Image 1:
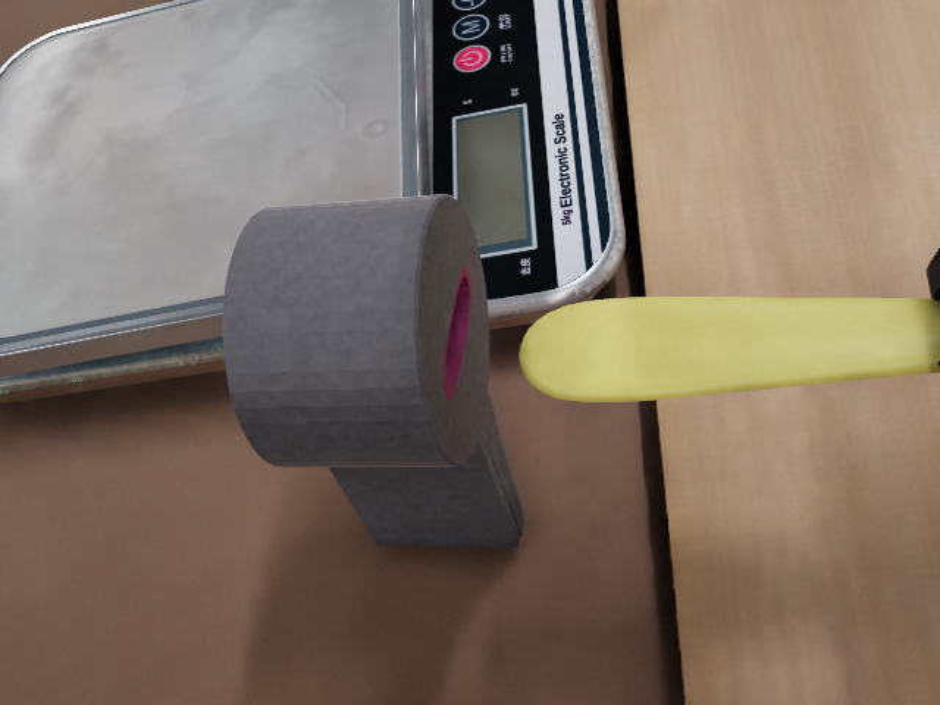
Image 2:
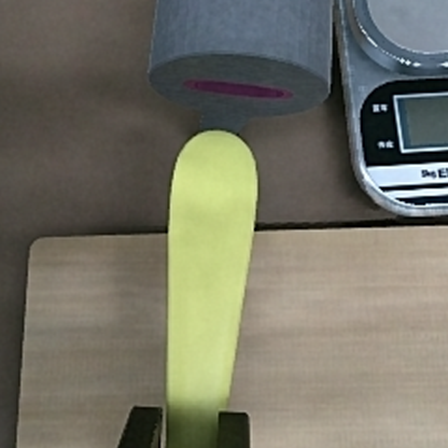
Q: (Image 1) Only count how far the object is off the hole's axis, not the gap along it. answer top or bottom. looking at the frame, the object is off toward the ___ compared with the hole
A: bottom
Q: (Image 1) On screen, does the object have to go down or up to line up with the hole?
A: Up
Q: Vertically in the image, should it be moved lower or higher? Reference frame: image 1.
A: Higher
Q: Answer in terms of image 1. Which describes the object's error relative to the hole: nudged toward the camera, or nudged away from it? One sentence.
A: It's nudged toward the camera.
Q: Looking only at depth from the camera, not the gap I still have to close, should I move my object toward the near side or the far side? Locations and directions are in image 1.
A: Toward the far side.
